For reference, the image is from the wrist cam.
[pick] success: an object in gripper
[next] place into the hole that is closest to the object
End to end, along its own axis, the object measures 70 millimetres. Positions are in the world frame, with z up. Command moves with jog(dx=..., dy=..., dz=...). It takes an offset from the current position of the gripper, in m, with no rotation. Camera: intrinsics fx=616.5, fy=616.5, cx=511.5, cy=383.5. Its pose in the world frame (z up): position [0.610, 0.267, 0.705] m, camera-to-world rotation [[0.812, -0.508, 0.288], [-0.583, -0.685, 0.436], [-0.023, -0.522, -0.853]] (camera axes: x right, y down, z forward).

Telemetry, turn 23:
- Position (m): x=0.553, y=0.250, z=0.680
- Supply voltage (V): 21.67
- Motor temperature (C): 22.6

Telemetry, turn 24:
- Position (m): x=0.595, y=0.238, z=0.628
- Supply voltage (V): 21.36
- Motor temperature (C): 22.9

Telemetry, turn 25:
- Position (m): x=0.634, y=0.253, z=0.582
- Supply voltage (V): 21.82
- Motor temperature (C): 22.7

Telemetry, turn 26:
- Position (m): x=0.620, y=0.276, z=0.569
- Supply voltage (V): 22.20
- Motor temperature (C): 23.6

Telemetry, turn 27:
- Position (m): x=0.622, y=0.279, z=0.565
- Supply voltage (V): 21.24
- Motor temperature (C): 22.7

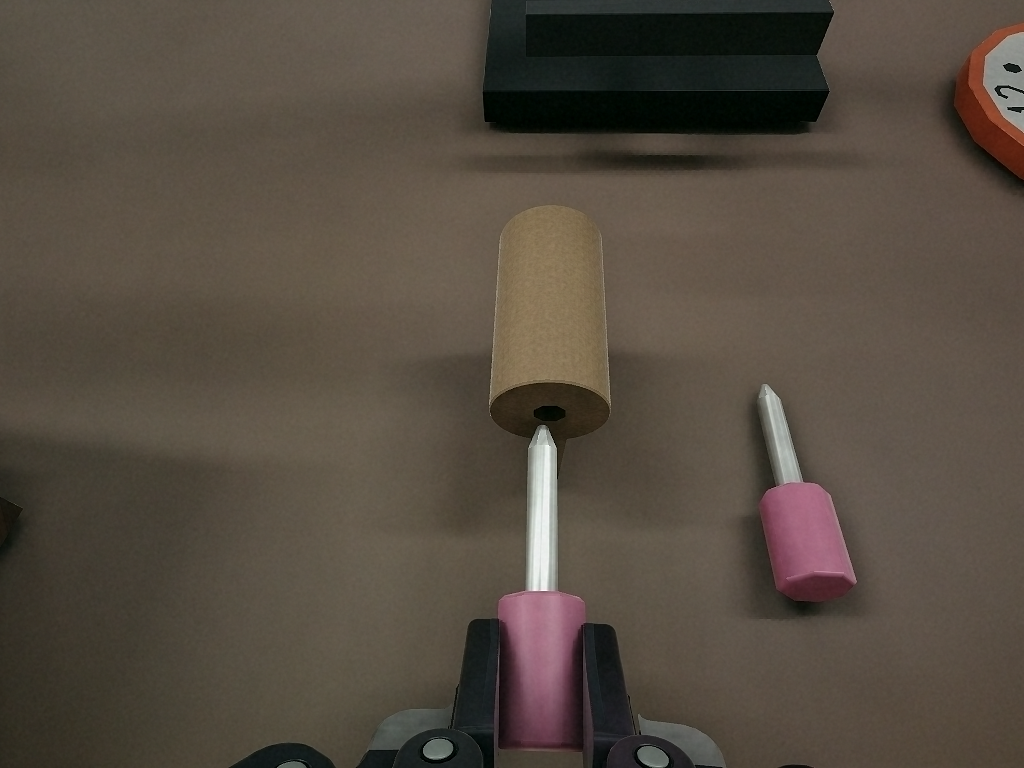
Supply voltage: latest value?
21.24 V

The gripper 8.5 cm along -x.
jog(dx=-0.085, dy=0.000, dz=0.000)

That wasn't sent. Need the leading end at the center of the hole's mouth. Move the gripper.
jog(dx=0.003, dy=0.001, dz=0.002)
